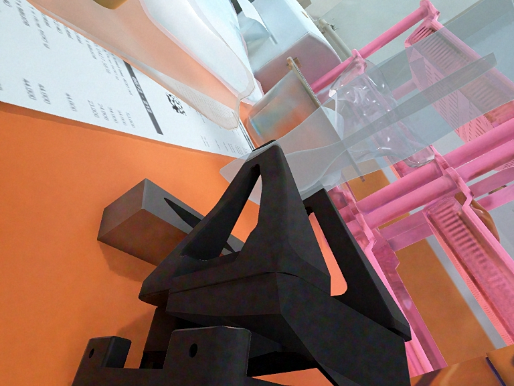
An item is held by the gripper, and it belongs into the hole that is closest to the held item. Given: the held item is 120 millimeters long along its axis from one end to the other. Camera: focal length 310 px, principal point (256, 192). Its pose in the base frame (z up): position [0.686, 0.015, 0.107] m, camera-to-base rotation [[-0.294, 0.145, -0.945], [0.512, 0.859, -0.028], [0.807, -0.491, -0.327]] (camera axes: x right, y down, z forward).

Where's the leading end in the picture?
(251, 198)

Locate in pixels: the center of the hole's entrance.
(203, 228)

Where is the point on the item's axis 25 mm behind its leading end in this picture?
(289, 176)

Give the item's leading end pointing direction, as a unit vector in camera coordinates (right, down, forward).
[-0.75, 0.43, 0.51]

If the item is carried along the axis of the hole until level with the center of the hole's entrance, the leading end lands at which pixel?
(219, 218)

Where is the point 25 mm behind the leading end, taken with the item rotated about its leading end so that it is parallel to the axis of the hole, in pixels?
(291, 173)

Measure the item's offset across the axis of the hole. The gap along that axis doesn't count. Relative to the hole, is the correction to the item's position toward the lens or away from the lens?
Toward the lens

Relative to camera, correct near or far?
Near

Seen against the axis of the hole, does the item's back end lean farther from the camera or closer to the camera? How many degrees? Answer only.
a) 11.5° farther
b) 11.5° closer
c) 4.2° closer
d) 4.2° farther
b

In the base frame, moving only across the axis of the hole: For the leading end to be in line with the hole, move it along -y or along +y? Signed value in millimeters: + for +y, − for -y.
0.7

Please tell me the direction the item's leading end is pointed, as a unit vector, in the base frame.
[-0.20, -0.03, -0.98]

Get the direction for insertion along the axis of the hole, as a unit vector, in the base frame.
[0.00, 0.00, -1.00]

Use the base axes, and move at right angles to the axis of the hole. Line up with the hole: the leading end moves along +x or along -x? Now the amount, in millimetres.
19.3 mm +x

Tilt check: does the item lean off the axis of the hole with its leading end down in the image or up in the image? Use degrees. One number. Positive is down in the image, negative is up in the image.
-1.2

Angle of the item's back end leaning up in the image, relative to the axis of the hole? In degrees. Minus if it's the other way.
-1.2

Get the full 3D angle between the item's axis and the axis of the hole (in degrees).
11.6
